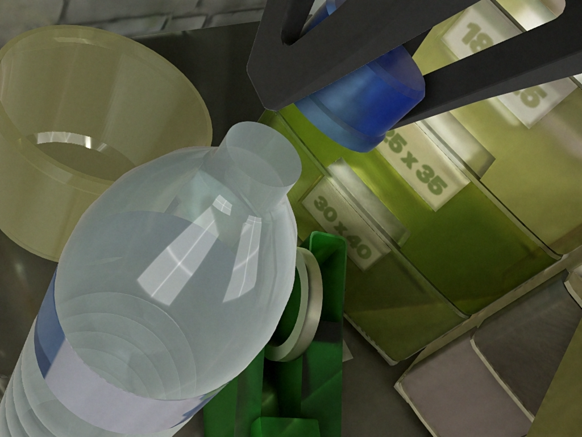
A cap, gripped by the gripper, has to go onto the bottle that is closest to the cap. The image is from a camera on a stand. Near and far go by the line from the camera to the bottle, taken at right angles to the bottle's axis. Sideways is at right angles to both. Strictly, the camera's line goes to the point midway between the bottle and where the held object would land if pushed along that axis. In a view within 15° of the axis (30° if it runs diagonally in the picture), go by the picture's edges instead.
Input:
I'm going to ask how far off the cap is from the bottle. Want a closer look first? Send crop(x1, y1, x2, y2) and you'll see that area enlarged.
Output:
crop(170, 20, 470, 320)
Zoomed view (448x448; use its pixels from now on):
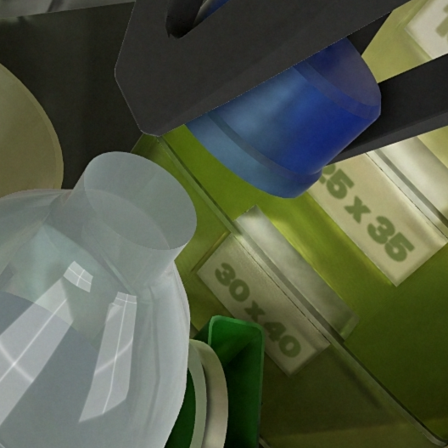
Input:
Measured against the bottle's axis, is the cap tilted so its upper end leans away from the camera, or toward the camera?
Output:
away
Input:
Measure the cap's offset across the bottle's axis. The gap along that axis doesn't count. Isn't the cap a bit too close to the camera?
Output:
Yes
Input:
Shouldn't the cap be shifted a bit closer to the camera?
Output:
No
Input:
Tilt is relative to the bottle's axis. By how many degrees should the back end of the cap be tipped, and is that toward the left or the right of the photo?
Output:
8°, toward the left.
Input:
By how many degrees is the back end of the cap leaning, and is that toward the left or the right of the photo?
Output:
8°, toward the right.
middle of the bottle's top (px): (141, 199)
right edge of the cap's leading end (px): (305, 188)
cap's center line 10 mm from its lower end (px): (273, 78)
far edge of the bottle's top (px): (164, 168)
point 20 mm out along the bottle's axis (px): (188, 132)
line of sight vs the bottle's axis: 51°
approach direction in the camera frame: [-0.48, 0.57, 0.67]
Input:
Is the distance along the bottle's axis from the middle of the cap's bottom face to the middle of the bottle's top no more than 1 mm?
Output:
no
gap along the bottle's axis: 33.4 mm
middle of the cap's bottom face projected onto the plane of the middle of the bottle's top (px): (147, 236)
